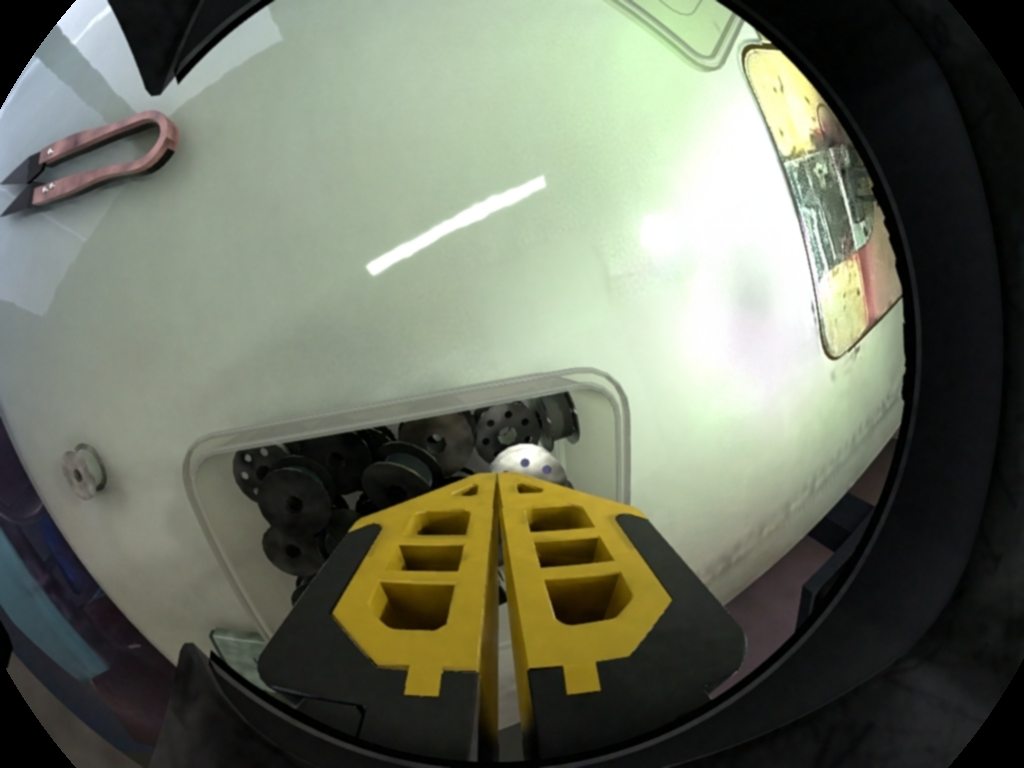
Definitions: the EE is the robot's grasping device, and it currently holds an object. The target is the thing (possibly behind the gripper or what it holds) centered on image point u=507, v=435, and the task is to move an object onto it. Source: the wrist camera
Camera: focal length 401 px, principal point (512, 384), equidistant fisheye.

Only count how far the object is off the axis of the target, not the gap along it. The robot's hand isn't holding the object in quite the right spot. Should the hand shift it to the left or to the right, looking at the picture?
It should shift it to the left.

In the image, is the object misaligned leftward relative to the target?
No

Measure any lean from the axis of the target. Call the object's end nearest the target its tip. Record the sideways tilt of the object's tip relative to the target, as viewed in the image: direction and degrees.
Right, 10°

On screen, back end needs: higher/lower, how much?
Lower, 14°

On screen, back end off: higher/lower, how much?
Higher, 14°

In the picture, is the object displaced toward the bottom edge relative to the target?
Yes

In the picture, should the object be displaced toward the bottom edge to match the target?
No
